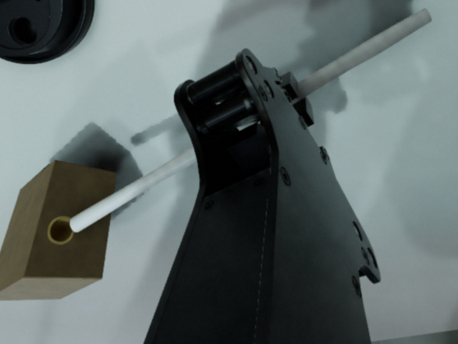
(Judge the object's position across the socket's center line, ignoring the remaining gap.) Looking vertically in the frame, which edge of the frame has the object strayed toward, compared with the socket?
The bottom edge
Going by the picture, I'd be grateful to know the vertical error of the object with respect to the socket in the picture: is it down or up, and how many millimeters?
Down, 2 mm
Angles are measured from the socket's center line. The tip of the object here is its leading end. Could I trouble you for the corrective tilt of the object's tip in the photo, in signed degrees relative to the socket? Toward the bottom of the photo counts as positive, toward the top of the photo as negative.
-17°
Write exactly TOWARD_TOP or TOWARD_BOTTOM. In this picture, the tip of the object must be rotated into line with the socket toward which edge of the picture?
TOWARD_TOP
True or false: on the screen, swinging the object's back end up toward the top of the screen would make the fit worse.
True
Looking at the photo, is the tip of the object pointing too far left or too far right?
It's pointing too far left.
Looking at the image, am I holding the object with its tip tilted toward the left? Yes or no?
Yes
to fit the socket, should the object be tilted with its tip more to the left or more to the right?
right
